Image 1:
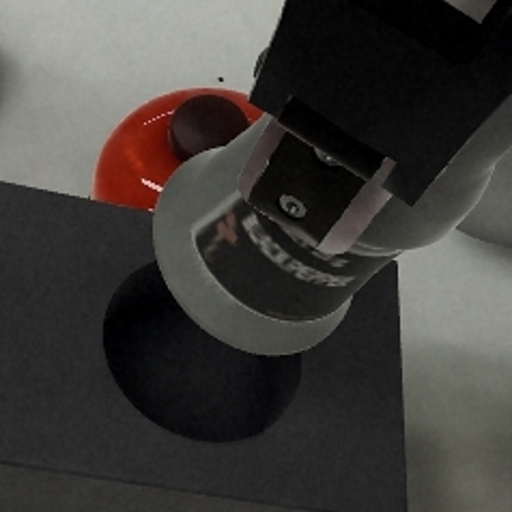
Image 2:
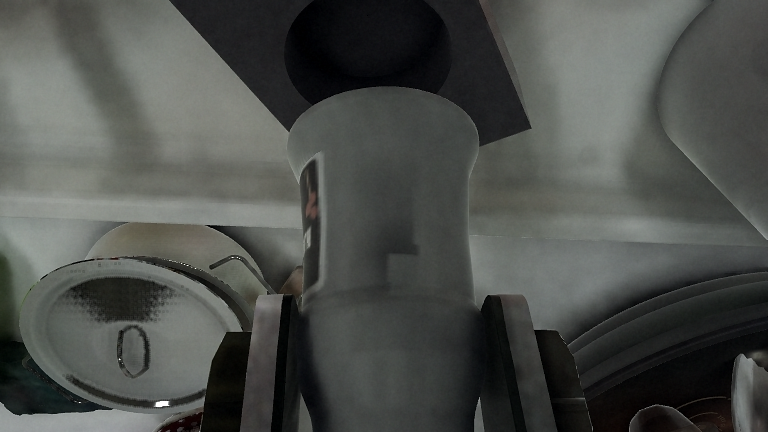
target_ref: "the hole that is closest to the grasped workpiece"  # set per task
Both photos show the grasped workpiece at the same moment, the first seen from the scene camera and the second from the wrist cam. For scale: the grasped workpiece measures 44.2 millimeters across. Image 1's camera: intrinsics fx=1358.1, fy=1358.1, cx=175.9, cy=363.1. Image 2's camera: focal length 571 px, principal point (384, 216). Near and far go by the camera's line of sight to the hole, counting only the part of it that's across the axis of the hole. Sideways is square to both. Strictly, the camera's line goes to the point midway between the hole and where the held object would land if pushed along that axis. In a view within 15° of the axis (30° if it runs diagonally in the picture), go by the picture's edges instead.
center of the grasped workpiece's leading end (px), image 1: (252, 252)
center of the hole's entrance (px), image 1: (204, 346)
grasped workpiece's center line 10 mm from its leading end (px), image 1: (277, 231)
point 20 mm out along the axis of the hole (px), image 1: (233, 302)
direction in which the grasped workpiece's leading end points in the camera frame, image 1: [-0.42, 0.34, 0.84]
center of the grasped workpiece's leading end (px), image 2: (382, 146)
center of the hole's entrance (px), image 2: (368, 61)
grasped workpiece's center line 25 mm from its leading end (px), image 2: (386, 244)
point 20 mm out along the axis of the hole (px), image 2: (370, 111)
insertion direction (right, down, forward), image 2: [-0.03, -0.80, 0.60]
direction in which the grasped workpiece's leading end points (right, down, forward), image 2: [-0.03, -0.89, 0.46]
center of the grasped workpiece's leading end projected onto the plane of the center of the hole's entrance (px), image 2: (378, 53)
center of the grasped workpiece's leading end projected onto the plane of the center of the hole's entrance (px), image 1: (200, 331)
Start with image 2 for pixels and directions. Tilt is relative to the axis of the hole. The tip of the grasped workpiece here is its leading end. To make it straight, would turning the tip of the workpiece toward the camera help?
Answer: No
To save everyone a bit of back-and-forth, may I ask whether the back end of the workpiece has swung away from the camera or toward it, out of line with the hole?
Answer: Away
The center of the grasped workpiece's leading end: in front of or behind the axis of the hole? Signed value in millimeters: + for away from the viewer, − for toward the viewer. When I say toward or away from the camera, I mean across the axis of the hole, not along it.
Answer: -2
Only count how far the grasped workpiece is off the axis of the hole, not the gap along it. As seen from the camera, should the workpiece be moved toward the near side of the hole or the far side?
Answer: far
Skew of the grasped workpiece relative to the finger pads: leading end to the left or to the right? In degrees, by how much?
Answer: 0 degrees
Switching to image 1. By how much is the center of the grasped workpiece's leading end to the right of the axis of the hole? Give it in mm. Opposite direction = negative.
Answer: -2
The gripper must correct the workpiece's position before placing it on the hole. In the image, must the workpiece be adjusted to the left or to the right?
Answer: To the right
